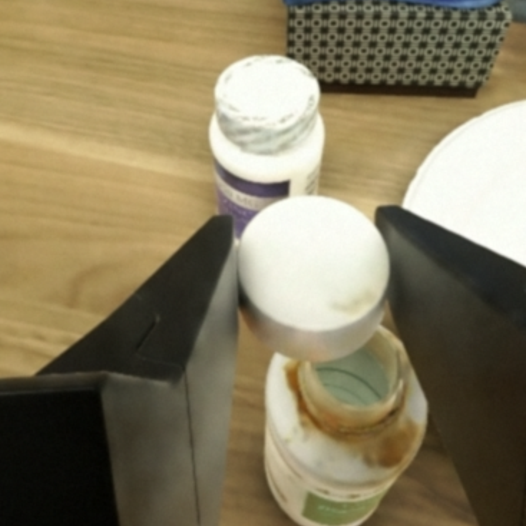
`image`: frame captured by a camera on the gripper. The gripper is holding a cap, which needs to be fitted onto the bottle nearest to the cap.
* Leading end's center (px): [310, 288]
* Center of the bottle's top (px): [355, 361]
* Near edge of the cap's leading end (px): [290, 359]
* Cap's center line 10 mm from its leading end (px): [311, 258]
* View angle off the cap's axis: 30°
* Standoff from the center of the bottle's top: 40.8 mm
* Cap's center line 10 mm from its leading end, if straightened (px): [313, 261]
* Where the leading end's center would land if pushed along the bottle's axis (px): [299, 369]
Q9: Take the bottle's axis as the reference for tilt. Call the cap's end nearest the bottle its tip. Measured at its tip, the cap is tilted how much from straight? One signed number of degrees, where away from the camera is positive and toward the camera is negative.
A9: -3°
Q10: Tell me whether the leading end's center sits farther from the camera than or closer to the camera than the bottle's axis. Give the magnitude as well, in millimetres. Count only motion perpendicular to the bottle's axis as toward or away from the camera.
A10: Closer, 5.8 mm
